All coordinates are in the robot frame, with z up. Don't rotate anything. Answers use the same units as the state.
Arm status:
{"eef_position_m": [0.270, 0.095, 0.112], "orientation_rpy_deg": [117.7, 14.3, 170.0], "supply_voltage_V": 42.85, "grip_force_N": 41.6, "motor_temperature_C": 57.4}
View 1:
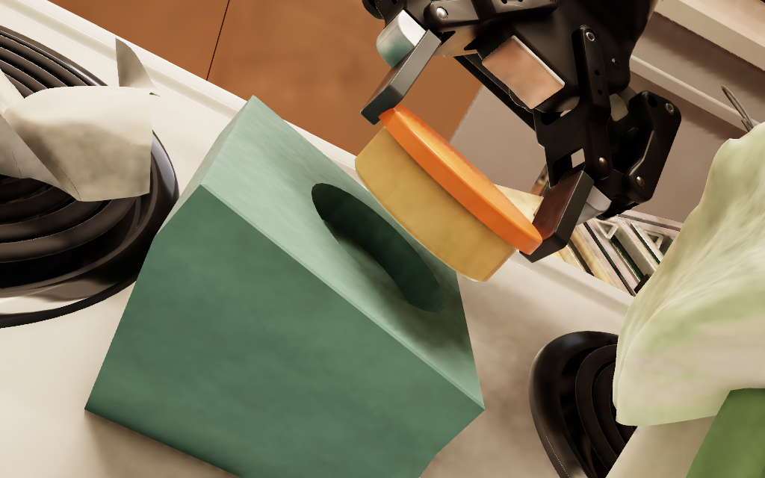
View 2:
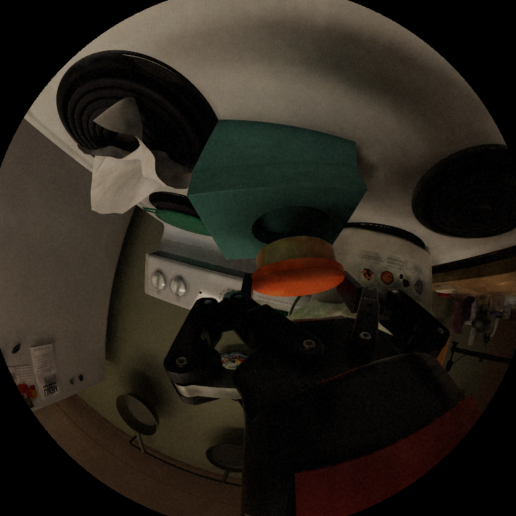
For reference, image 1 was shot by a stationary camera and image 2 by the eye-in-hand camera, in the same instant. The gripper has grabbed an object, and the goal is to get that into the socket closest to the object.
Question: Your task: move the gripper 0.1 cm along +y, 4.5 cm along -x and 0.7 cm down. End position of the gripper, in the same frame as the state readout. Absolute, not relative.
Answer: [0.225, 0.096, 0.105]
